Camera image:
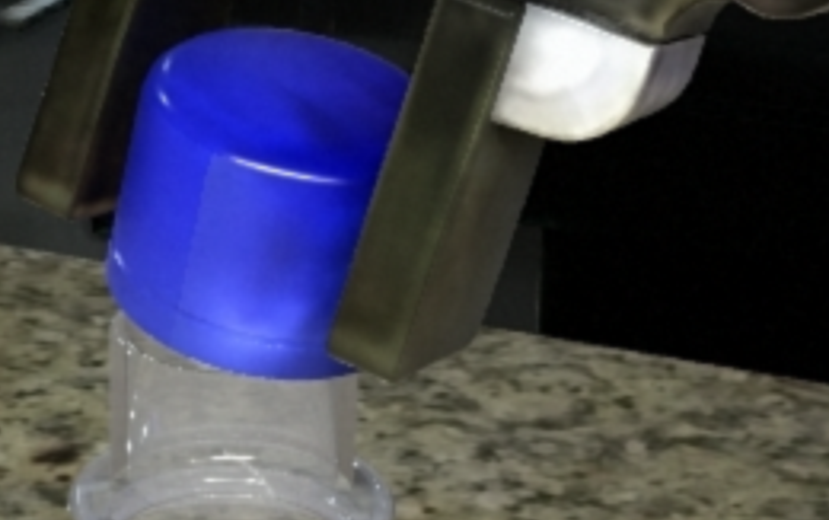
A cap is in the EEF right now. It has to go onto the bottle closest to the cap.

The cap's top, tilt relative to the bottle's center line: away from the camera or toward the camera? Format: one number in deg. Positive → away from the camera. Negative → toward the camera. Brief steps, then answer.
If it were straight, the cap would be seen about 68° from end-on
It's seen about 58° from end-on
Its top leans 68 - 58 = 10° toward the camera, so its lower end points away from the camera
So: -10
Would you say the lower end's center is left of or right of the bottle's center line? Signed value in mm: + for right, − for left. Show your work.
Lower end at (256, 292), bottle at (234, 328)
Gap along the axis ≈ 4.6 mm
Pushed straight on, it lands at (256, 334)
Its miss has a component of 21.9 px right
Scale that way ≈ 9.93 px/mm
Offset = 21.9 / 9.93 = 2.2 mm
So: 2.2
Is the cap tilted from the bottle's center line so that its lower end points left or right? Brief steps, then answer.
Lower end at (256, 292)
20 mm back along its center line: (294, 118)
If it were straight, that would be at (260, 101)
The difference has a component of 33.8 px right
At about 10.37 px/mm, that's 33.8 / 10.37 = 3.3 mm
Its top leans asin(3.3 / 20) = 9° that way, so its lower end points left
So: Left
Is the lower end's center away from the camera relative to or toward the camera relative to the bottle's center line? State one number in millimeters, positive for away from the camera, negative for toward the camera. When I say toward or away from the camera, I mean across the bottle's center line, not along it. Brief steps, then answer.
Lower end at (256, 292), bottle at (234, 328)
Gap along the axis ≈ 4.6 mm
Pushed straight on, it lands at (256, 334)
Its miss has a component of 5.7 px toward the camera
Scale that way ≈ 3.91 px/mm
Offset = 5.7 / 3.91 = 1.5 mm
So: -1.5
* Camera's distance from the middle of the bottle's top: 24.8 cm
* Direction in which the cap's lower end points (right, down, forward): [-0.15, 0.87, 0.48]
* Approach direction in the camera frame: [0.00, 0.95, 0.31]
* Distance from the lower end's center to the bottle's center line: 2.6 mm
